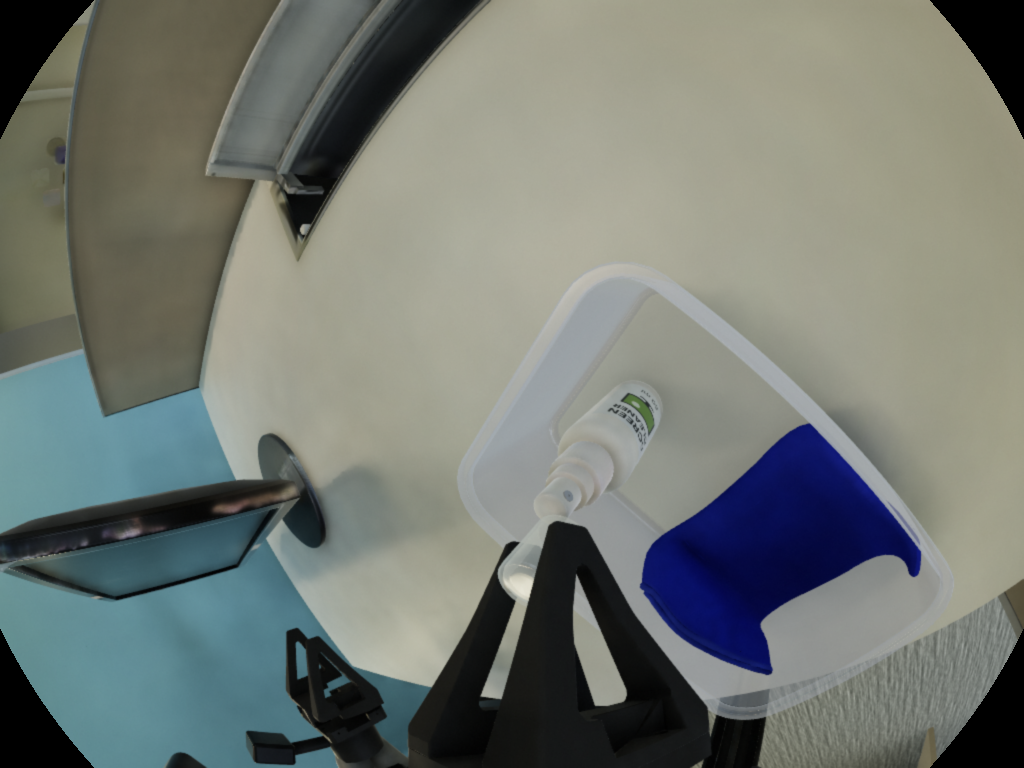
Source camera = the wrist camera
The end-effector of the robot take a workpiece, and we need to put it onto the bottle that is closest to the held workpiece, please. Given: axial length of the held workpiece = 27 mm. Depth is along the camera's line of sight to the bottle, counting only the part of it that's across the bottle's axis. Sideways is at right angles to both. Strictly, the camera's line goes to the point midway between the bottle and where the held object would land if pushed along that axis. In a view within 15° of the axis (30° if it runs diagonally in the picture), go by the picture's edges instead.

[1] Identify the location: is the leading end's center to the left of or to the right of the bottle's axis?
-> right
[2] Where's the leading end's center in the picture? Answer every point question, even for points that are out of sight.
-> [563, 538]
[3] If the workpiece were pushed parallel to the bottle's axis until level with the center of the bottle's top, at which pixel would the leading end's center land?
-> [566, 534]
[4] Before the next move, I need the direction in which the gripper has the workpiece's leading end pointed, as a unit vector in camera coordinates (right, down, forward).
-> [0.53, -0.30, 0.79]
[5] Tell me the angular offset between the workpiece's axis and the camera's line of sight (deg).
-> 47°
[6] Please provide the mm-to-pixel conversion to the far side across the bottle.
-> 2.1
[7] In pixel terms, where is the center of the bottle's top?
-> [549, 510]
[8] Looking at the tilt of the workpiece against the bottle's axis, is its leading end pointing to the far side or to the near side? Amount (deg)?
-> near side, 4°
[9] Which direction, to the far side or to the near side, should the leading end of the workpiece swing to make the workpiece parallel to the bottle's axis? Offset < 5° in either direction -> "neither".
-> neither
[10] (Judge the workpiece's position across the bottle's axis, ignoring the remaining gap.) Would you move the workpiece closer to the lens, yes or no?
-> Yes
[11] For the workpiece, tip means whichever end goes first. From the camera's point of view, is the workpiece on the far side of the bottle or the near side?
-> The far side
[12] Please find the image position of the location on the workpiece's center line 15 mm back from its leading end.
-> [543, 564]
